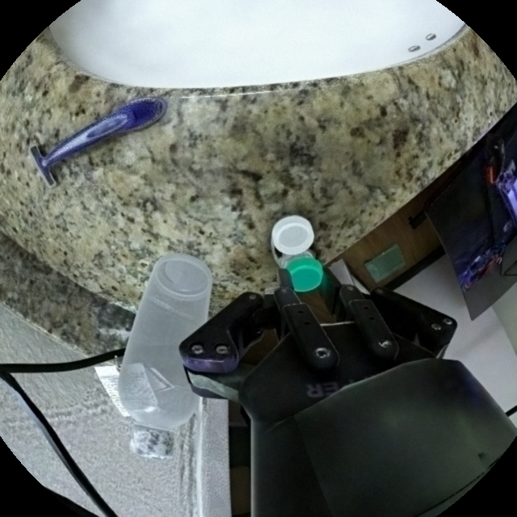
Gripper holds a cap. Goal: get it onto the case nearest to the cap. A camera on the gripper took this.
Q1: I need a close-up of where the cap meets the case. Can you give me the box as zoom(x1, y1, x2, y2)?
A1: zoom(260, 210, 360, 310)
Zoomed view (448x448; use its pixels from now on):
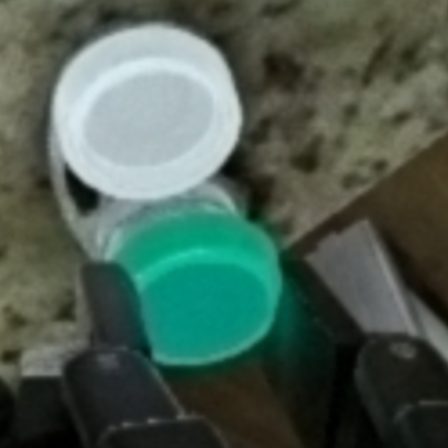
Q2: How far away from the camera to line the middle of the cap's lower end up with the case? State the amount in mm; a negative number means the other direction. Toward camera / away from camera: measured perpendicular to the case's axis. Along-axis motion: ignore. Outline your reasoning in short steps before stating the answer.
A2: Leading end at (192, 276), case at (172, 250)
Gap along the axis ≈ 11.8 mm
Pushed straight on, it lands at (179, 230)
Its miss has a component of 17.5 px nearer to the camera
Scale that way ≈ 3.67 px/mm
Offset = 17.5 / 3.67 = 4.8 mm
Final answer: 4.8
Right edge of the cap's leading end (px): (277, 256)
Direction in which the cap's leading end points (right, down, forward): [-0.01, -0.67, 0.74]
